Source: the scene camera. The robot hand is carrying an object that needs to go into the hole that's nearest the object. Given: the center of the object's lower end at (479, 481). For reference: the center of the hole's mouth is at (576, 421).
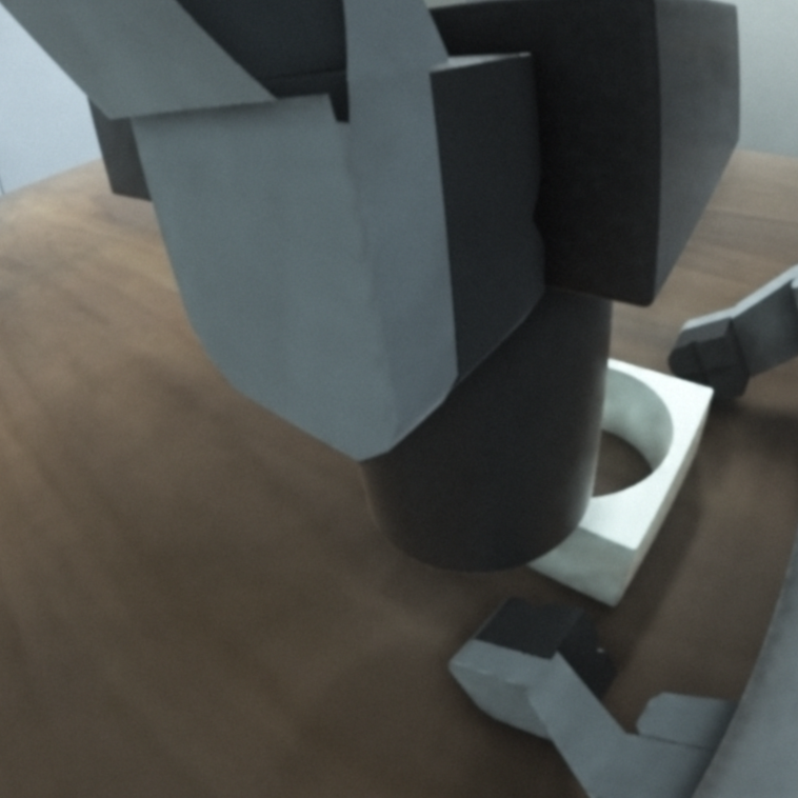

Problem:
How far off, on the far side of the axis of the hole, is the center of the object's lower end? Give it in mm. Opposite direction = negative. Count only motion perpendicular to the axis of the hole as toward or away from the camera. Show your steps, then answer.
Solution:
Lower end at (479, 481), hole at (576, 421)
Gap along the axis ≈ 9.7 mm
Pushed straight in, it lands at (480, 518)
Its miss has a component of 99.6 px towards the camera
Scale that way ≈ 3.84 px/mm
Offset = 99.6 / 3.84 = 25.9 mm
Final answer: -25.9
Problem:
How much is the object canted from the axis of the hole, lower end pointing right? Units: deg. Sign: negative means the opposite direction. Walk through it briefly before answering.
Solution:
Lower end at (479, 481)
50 mm back along its center line: (455, 171)
If it were straight, that would be at (461, 171)
The difference has a component of 5.7 px left
At about 8.73 px/mm, that's 5.7 / 8.73 = 0.7 mm
Its rear end leans asin(0.7 / 50) = 1° that way, so its lower end points right
Final answer: 1
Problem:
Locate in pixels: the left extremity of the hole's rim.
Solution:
(476, 419)
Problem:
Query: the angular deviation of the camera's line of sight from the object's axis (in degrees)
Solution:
42°
